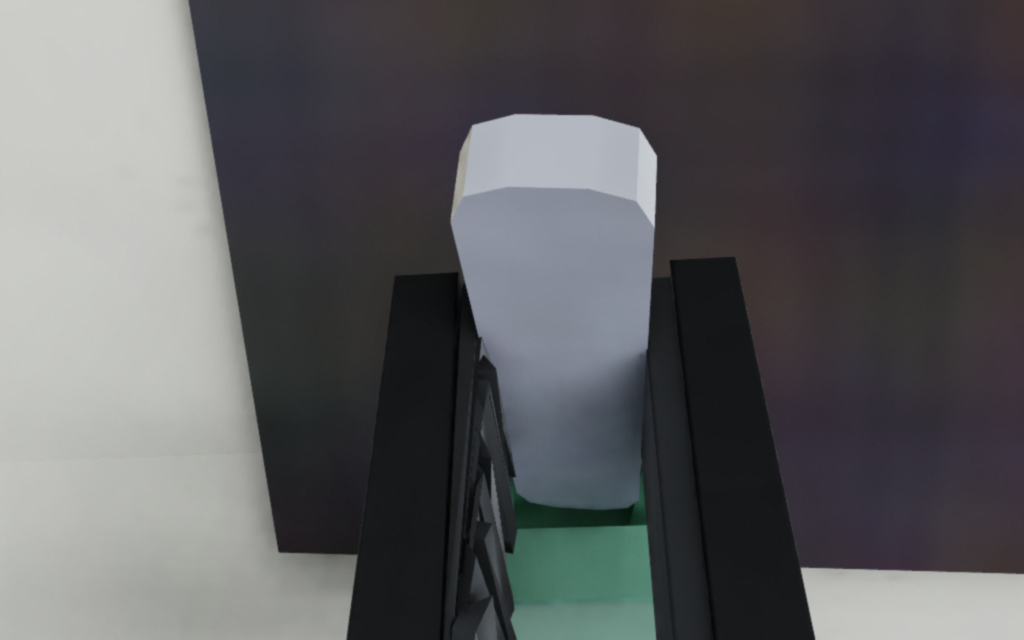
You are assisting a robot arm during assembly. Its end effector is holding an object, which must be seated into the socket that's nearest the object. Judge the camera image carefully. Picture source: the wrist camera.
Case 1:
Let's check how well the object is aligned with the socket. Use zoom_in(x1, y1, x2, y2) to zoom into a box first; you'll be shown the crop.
zoom_in(260, 200, 700, 640)
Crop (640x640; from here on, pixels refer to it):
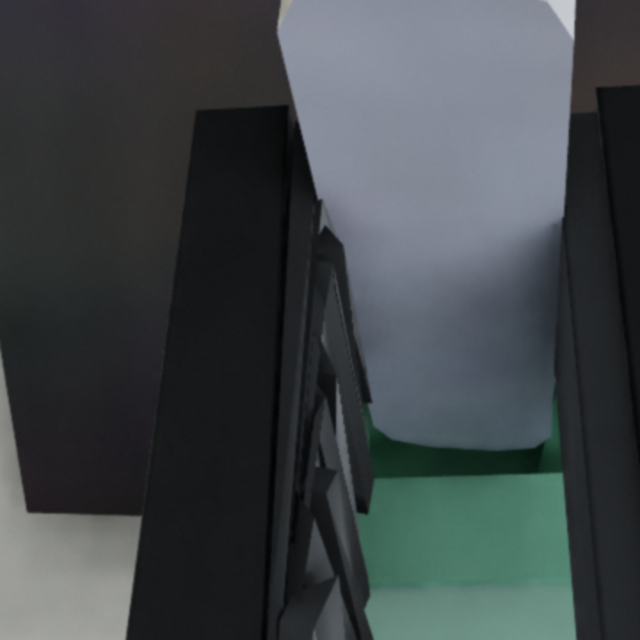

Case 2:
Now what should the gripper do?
Tilt the object's rear end 3.9° to the right and 5.1° away from the viewer, pivoting on its leading end. Turn it 7.0° anticlockwise, as seen from its rear end. Then slide it straight in.

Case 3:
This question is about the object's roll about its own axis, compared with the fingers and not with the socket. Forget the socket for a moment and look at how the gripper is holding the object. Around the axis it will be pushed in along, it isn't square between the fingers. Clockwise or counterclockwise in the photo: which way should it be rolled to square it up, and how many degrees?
counterclockwise, 5.8 degrees

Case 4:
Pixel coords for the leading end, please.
(465, 413)

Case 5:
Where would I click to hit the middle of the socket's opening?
(466, 429)

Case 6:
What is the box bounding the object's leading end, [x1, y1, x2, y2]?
[392, 376, 537, 453]

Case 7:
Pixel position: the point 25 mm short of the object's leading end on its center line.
(456, 308)

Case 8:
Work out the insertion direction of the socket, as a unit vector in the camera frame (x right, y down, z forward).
[0.00, 0.54, 0.84]

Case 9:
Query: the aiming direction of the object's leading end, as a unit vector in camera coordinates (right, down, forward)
[0.08, 0.47, 0.88]

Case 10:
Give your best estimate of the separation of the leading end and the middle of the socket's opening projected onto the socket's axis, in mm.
2.7 mm

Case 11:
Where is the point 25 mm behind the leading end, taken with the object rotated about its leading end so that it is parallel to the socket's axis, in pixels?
(480, 286)

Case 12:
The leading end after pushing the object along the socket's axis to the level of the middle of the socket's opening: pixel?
(464, 425)
